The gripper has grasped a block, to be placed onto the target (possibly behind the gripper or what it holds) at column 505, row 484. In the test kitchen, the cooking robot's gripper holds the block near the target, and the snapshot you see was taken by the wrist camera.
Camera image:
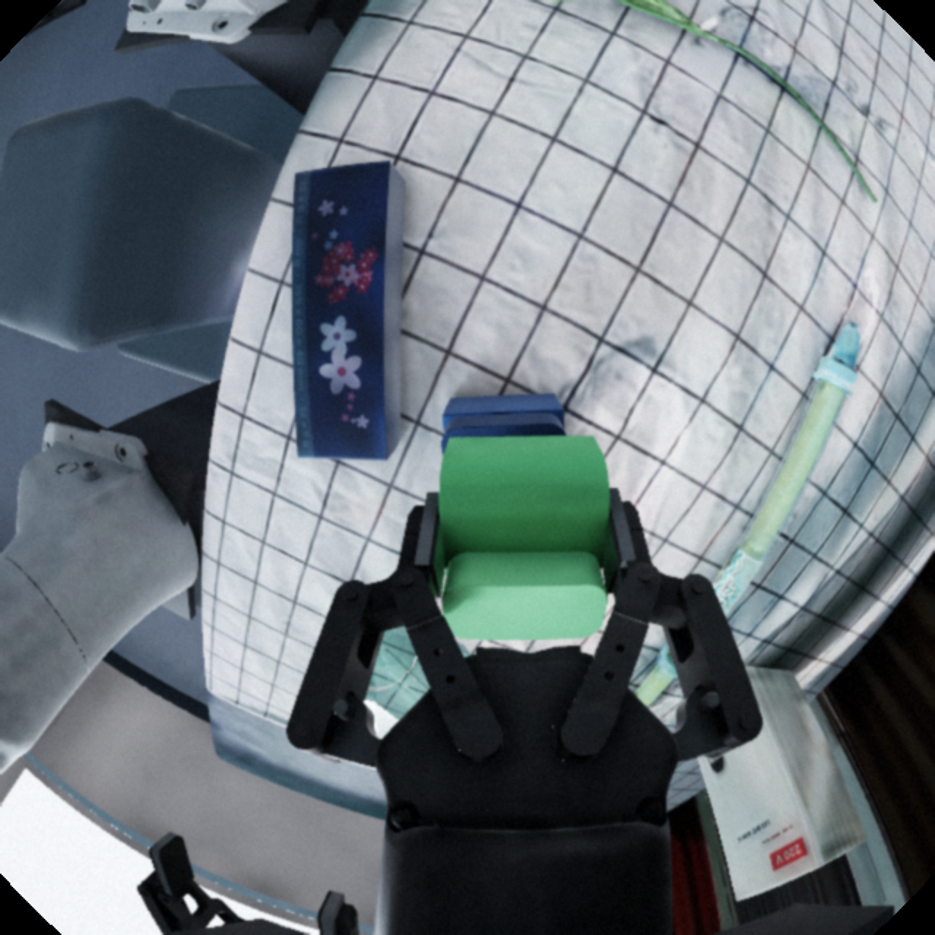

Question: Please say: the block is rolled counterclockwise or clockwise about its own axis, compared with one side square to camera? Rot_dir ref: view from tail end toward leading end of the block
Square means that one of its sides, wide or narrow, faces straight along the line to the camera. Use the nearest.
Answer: clockwise

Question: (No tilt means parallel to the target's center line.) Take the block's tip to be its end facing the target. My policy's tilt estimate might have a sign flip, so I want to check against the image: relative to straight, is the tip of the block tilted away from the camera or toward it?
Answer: The tip is tilted toward the camera.

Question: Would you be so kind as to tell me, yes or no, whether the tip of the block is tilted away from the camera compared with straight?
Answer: No

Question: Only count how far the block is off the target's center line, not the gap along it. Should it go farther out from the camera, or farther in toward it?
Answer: Farther in toward the camera, 1 mm.

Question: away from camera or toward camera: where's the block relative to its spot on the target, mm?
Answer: away from camera, 1 mm

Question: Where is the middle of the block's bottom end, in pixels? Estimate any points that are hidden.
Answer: [521, 500]

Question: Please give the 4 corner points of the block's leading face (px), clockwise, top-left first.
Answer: [448, 437], [594, 435], [584, 555], [457, 556]

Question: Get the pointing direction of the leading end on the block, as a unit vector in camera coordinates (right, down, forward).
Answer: [0.08, -0.42, 0.91]

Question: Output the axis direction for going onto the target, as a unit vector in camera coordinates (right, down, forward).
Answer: [0.07, -0.39, 0.92]

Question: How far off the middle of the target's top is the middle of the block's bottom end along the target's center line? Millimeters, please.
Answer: 16 mm

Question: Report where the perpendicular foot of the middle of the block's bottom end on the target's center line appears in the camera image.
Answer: [506, 499]

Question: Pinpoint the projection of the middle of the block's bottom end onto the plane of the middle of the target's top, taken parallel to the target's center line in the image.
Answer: [520, 485]
